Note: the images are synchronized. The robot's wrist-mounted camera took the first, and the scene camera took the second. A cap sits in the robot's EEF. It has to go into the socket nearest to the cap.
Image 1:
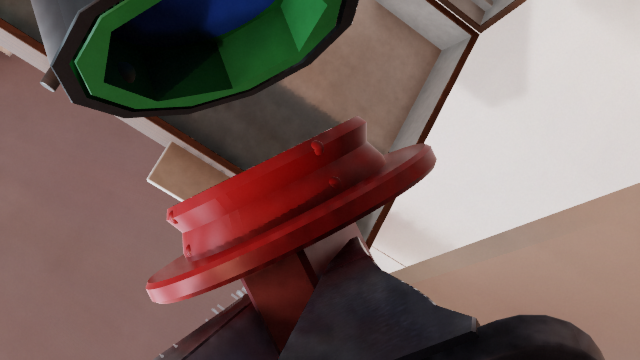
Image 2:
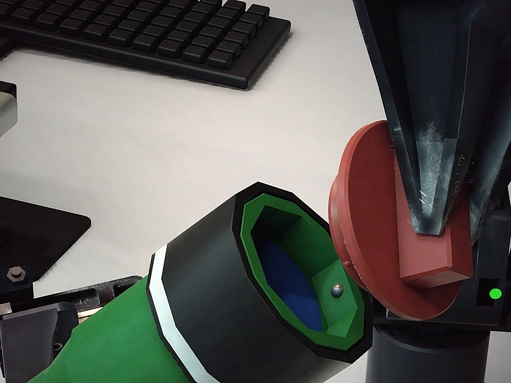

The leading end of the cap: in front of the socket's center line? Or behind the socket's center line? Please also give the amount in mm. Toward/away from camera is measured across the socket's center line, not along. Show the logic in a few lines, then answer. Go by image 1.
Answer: Image 1: leading end at [263, 161], socket at [217, 43]
Image 2: leading end at [370, 228], socket at [304, 271]
Let g be the gap along the axis, d the offset away from image 1's camera, and s the offset to the right in image 1
s ≈ 0.5 mm
In image 1 it looks 22.9 mm out along the axis: 0.89 g + 0.46 d = 22.9
In image 2 it looks 22.4 mm out along the axis: 0.88 g - 0.38 d + 0.3 s = 22.4
Solving: g = 25.5 mm, d = 0.5 mm
Answer: behind, 0.5 mm
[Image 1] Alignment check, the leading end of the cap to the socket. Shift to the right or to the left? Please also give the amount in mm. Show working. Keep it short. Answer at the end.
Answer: Leading end at [263, 161], socket at [217, 43]
Gap along the axis ≈ 25.6 mm
Pushed straight in, it lands at [219, 44]
Its miss has a component of 2.6 px to the right
Scale that way ≈ 5.15 px/mm
Offset = 2.6 / 5.15 = 0.5 mm
Answer: left, 0.5 mm
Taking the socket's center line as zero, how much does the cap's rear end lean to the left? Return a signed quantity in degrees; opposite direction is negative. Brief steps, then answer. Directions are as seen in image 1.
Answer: Leading end at [263, 161]
20 mm back along its center line: [310, 257]
If it were straight, that would be at [300, 262]
The difference has a component of 11.8 px to the right
At about 5.46 px/mm, that's 11.8 / 5.46 = 2.2 mm
Its rear end leans asin(2.2 / 20) = 6° that way, so its leading end points to the left
Answer: -6
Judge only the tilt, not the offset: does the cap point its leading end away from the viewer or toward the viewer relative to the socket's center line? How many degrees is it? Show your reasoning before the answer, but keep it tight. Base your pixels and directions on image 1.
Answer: If it were straight, the cap would be seen about 73° from end-on
It's seen about 90° from end-on
Its rear end leans 90 - 73 = 17° away from the viewer, so its leading end points toward the viewer
Answer: toward, 17°
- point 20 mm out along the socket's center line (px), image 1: [250, 135]
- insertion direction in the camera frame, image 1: [-0.35, -0.90, 0.24]
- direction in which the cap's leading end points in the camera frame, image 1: [-0.44, -0.90, -0.06]
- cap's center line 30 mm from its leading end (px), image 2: [455, 205]
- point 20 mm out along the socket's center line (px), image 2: [354, 236]
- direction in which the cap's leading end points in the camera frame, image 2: [-0.76, 0.23, 0.61]
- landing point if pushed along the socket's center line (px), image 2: [306, 273]
